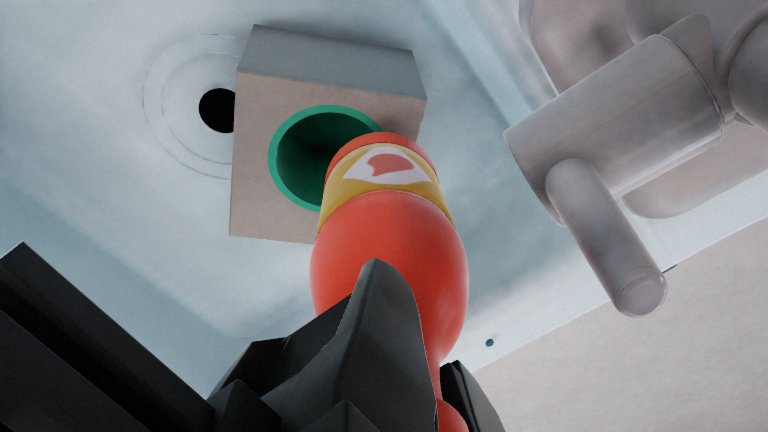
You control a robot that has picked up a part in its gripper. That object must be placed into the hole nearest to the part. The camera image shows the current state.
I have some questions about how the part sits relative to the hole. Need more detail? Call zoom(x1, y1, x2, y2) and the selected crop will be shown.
zoom(260, 50, 570, 360)
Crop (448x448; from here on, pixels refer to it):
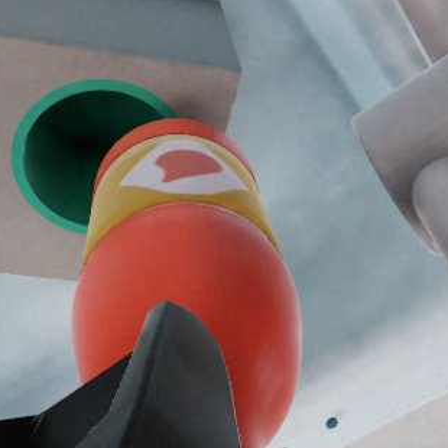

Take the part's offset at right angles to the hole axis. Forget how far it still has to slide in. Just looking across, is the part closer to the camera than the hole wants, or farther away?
farther away

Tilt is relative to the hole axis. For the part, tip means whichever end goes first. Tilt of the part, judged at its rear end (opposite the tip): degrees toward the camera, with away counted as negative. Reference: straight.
12°

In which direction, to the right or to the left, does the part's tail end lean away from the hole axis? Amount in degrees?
2° left

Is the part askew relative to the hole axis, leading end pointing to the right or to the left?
Right

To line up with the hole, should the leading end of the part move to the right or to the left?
Left
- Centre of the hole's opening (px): [102, 162]
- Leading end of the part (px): [175, 195]
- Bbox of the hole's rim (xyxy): [22, 90, 180, 226]
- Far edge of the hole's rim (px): [107, 227]
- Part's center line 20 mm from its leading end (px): [178, 232]
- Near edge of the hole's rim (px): [96, 90]
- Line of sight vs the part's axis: 20°
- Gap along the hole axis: 12 mm
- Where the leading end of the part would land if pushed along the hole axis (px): [171, 166]
